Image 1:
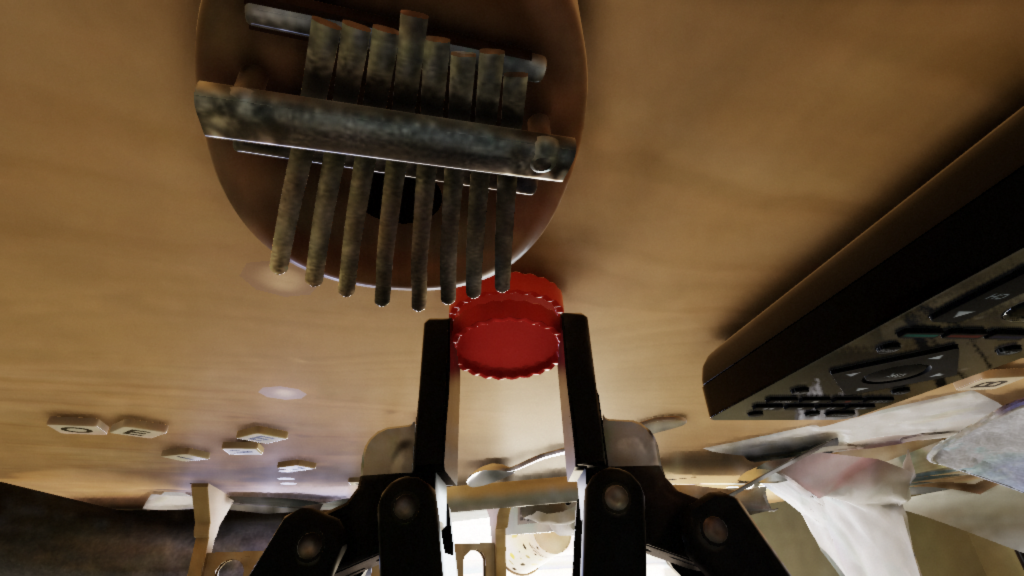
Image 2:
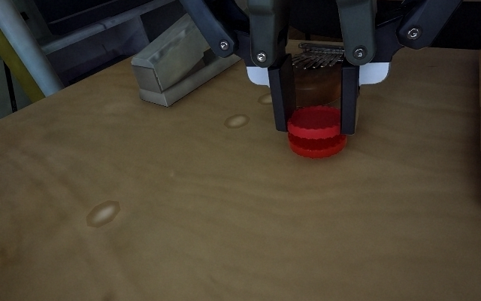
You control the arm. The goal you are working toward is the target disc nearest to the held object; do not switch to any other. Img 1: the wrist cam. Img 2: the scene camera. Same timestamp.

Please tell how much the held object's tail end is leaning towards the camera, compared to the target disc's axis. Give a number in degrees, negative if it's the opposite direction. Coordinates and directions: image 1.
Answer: 9
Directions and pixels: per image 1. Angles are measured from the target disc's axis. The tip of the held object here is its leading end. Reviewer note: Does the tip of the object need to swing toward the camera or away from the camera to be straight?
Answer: The tip needs to swing 9° toward the camera.
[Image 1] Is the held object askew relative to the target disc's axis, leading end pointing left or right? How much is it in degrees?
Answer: right, 1°
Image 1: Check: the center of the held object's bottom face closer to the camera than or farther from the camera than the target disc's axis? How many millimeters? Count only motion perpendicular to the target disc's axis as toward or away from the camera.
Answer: farther, 0.3 mm
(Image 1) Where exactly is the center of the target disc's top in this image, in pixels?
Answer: [506, 318]
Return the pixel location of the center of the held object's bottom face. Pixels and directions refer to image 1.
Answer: [507, 333]
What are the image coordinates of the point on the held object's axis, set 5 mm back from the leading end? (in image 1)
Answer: [507, 349]
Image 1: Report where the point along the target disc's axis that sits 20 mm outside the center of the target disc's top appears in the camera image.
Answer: [509, 389]
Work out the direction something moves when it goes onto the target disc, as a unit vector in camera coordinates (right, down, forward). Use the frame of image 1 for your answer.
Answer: [-0.04, -0.87, 0.49]
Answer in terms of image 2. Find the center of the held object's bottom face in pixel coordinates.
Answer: [316, 126]
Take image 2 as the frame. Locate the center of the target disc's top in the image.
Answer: [316, 132]
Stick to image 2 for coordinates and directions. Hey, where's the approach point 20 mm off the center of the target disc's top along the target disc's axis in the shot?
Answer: [315, 100]
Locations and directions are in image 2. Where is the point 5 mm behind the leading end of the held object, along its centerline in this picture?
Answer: [316, 118]
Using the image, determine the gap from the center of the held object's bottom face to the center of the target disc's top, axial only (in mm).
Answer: 4.2 mm
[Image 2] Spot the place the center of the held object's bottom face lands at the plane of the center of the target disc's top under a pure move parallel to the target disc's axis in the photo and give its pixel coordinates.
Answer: [316, 132]
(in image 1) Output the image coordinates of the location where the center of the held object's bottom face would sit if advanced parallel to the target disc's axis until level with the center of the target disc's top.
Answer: [506, 319]
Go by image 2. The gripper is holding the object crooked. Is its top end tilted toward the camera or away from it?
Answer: away
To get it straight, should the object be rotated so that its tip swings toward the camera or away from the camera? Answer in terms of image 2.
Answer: Away from the camera
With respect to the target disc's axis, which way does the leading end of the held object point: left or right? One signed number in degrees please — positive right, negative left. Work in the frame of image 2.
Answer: -1
